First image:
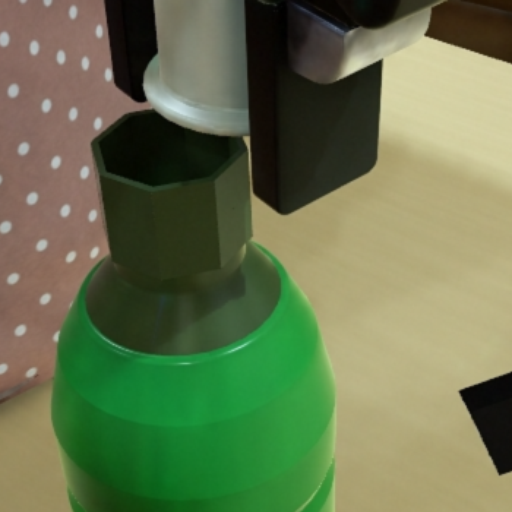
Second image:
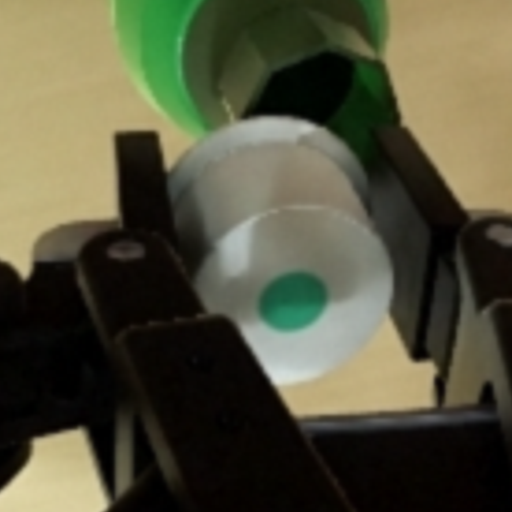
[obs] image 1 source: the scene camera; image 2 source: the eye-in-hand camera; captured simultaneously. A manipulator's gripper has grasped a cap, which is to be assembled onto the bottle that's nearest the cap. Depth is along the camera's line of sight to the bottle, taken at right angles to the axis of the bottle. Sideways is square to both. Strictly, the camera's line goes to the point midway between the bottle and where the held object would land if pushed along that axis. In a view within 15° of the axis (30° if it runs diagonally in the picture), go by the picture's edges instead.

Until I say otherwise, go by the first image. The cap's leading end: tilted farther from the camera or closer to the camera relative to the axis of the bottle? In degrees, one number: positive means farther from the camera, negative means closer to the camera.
-1
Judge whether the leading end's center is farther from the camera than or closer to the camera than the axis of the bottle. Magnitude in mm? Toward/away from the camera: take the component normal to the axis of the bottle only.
Closer, 5.6 mm
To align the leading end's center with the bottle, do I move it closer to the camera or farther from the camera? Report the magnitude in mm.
Farther, 5.6 mm
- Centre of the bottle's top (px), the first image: (169, 145)
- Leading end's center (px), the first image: (249, 82)
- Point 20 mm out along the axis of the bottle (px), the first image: (159, 45)
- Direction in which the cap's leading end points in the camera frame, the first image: [0.04, 0.75, 0.66]
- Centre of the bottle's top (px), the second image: (321, 125)
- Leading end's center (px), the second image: (261, 219)
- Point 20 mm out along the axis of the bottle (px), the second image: (353, 177)
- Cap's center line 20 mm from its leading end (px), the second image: (288, 288)
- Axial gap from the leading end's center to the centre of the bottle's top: 14.7 mm
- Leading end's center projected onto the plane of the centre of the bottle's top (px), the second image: (244, 178)
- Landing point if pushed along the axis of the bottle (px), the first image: (253, 156)
